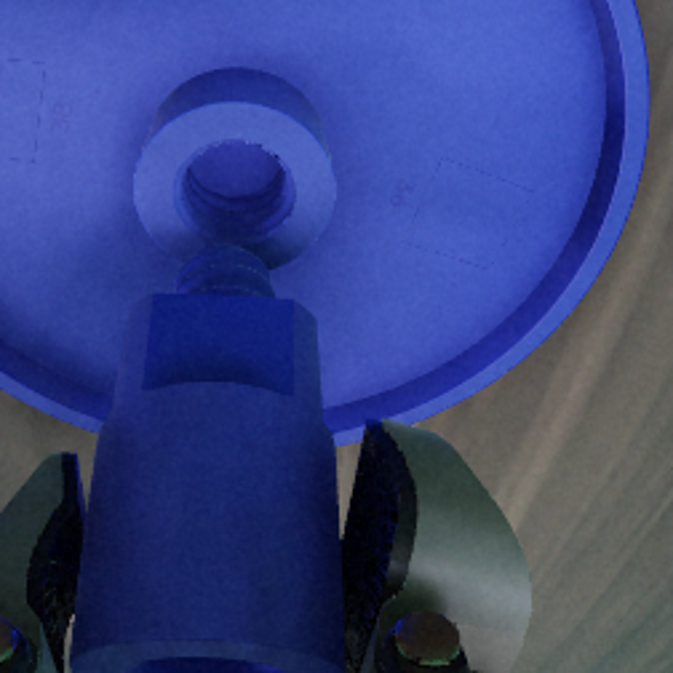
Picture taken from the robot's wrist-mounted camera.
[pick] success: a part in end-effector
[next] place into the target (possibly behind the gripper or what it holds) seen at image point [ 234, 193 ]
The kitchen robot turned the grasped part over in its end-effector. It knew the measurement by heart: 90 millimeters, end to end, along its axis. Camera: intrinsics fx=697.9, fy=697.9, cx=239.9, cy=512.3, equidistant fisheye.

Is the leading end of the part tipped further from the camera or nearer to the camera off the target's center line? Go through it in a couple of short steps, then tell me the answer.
If it were straight, the part would be seen about 33° from end-on
It's seen about 42° from end-on
Its back end leans 42 - 33 = 9° further from the camera, so its leading end points nearer to the camera
So: nearer
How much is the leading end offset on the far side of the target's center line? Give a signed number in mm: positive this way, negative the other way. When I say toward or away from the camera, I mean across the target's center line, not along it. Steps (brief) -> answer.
Leading end at [224, 270], target at [234, 193]
Gap along the axis ≈ 5.3 mm
Pushed straight in, it lands at [225, 258]
Its miss has a component of 65.5 px further from the camera
Scale that way ≈ 3.83 px/mm
Offset = 65.5 / 3.83 = 17.1 mm
So: 17.1
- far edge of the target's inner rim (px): [231, 243]
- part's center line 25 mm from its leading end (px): [220, 354]
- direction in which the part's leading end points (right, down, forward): [0.02, -0.88, 0.47]
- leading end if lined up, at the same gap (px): [234, 204]
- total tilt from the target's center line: 9°
